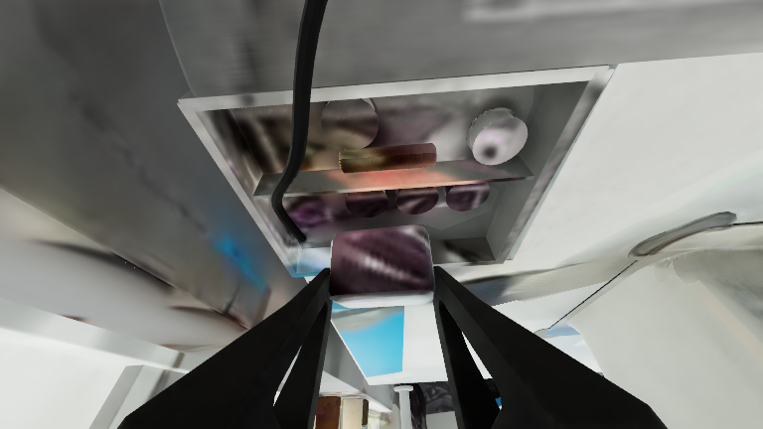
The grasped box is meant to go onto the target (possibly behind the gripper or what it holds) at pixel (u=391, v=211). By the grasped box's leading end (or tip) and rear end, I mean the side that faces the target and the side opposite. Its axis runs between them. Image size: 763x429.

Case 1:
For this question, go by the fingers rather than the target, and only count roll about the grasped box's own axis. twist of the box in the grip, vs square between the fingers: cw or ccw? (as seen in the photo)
ccw
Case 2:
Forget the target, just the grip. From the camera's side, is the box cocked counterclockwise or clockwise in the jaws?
counterclockwise
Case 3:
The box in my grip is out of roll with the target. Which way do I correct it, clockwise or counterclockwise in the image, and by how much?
Clockwise, by 6.7°.
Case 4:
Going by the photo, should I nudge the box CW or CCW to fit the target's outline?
Nudge it 6.7° CW.
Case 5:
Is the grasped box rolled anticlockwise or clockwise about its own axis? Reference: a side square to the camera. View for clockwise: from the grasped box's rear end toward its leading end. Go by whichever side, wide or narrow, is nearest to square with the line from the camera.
anticlockwise
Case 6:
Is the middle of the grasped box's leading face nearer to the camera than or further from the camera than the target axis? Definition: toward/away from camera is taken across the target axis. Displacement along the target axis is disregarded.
further
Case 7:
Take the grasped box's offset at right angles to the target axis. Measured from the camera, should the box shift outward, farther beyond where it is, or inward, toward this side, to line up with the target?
Inward
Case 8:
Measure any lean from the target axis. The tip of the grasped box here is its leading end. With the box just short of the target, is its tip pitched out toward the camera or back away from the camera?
Out toward the camera
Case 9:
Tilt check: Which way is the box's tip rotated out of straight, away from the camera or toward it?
The tip is rotated 12.6° toward the camera.
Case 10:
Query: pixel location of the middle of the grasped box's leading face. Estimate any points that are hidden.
(381, 238)
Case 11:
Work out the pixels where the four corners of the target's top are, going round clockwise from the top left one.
(264, 177), (518, 158), (485, 236), (301, 249)
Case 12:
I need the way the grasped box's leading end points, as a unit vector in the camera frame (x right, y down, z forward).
[-0.02, -0.86, 0.51]
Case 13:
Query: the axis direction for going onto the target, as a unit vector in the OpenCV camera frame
[-0.04, -0.73, 0.68]
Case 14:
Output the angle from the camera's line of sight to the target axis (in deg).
46.3
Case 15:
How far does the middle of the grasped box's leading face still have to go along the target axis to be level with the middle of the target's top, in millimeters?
15 mm
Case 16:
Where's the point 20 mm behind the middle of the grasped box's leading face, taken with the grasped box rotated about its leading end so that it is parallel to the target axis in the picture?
(383, 272)
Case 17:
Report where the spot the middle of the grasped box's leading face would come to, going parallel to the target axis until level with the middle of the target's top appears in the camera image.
(380, 217)
